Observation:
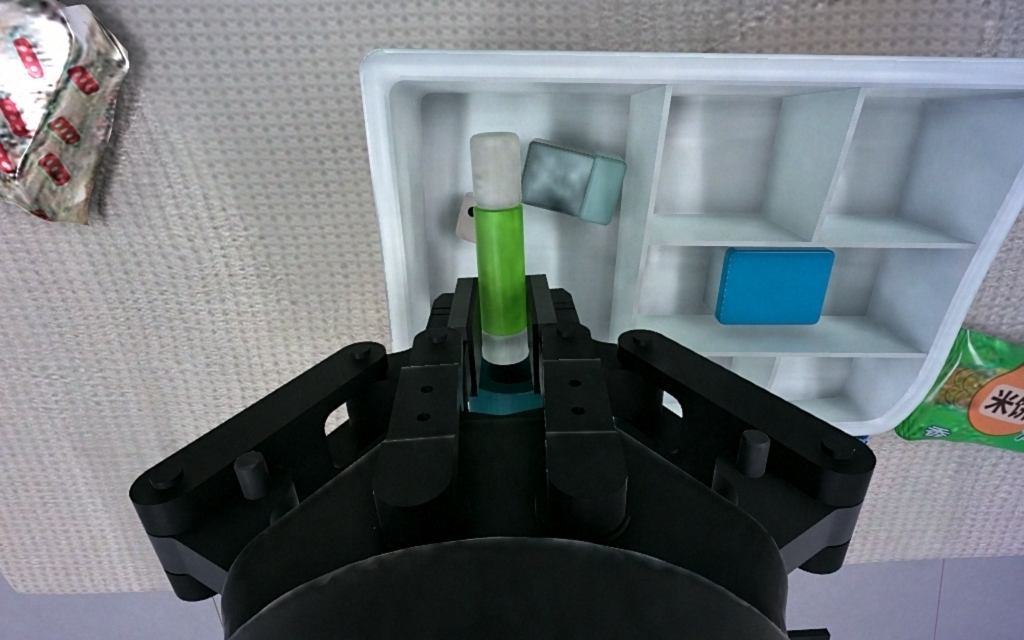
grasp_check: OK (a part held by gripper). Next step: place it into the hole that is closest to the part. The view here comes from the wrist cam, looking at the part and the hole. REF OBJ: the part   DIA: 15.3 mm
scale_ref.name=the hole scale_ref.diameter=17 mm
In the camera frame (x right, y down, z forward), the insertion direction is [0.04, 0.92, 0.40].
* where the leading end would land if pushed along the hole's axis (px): (506,365)
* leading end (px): (505,354)
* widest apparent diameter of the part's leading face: 46 px
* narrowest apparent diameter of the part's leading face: 21 px
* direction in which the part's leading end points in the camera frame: [0.04, 0.91, 0.41]
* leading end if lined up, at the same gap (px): (511,359)
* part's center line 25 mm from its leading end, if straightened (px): (502,283)

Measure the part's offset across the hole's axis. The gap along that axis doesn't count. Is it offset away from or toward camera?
Away
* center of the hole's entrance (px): (511,370)

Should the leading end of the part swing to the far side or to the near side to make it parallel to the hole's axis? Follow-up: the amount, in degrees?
near side, 0.5°

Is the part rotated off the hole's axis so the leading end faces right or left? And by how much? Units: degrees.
right, 0.2°
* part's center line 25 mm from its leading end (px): (502,283)
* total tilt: 0.5°
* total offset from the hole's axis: 4.3 mm
